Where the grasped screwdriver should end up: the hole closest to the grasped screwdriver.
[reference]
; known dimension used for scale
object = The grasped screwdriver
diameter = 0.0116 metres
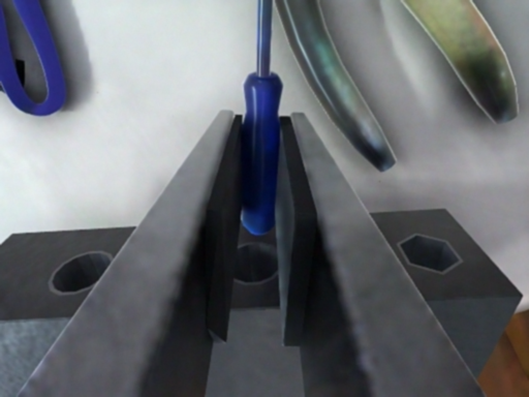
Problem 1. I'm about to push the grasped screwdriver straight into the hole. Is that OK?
Not yet. Tilt the grasped screwdriver's rear end 5° left and 9° away from the camera, pivoting on its leading end. Move the grasped screwdriver 2.9 mm left and 12.3 mm toward the camera. Then guide it straight in.
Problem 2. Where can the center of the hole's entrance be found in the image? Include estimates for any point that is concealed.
x=253, y=261
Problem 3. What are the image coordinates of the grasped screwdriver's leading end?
x=258, y=226
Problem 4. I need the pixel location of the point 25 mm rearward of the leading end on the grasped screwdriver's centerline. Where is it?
x=260, y=164
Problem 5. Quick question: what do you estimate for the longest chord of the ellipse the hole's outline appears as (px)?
54
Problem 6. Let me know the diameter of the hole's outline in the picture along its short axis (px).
37
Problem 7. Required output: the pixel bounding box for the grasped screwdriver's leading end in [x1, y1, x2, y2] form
[244, 216, 273, 236]
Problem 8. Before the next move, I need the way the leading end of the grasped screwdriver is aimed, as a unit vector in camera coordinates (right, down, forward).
[-0.03, 0.76, 0.65]
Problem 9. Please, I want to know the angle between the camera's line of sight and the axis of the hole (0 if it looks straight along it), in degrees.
47
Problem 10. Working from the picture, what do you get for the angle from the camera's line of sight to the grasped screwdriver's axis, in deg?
44
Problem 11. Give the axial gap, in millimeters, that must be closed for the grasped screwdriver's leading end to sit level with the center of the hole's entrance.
4.1 mm
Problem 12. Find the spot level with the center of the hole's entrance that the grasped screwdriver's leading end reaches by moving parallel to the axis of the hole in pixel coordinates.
x=259, y=235
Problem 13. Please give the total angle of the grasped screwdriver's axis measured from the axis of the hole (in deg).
10
